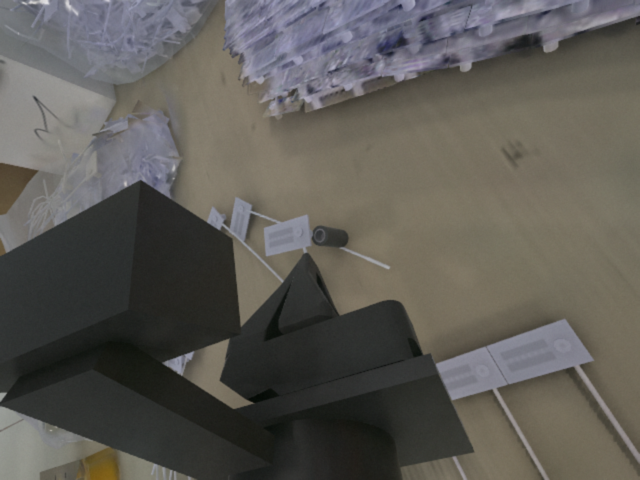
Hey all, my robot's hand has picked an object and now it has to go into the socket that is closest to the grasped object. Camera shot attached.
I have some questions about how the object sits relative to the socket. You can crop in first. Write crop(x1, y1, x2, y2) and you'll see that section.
crop(260, 180, 360, 280)
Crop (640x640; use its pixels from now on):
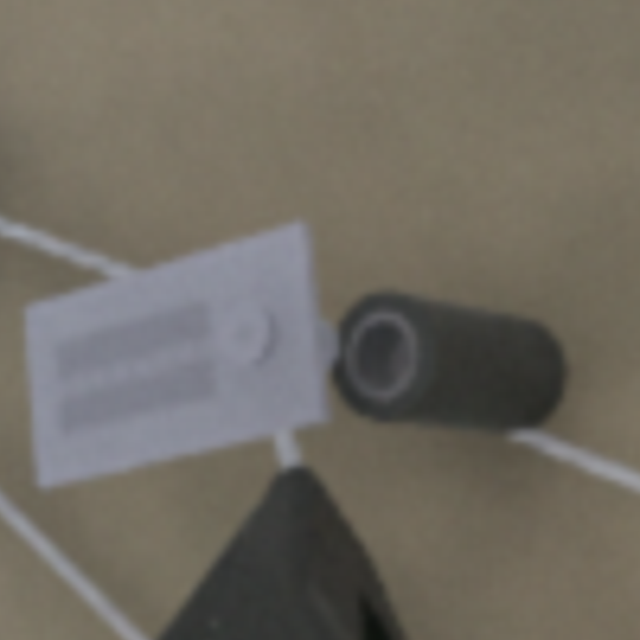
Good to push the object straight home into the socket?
Yes. It's lined up and straight, so guide it straight in.
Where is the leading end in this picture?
[315, 348]
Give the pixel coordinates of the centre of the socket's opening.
[382, 355]
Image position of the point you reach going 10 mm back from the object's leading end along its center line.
[255, 336]
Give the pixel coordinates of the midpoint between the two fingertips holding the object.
[312, 529]
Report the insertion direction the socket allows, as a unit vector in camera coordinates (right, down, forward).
[0.57, 0.07, 0.82]
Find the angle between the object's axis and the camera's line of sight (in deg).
37
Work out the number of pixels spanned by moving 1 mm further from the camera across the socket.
7.5
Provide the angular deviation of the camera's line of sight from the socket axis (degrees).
35
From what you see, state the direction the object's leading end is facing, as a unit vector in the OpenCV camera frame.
[0.57, 0.10, 0.82]
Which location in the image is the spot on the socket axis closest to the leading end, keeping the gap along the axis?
[319, 346]
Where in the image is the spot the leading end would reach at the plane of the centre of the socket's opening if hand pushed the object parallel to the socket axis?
[378, 357]
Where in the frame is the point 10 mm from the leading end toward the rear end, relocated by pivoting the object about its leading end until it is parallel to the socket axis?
[255, 339]
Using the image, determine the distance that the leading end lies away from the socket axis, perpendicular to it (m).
0.001
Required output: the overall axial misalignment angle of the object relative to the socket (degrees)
2
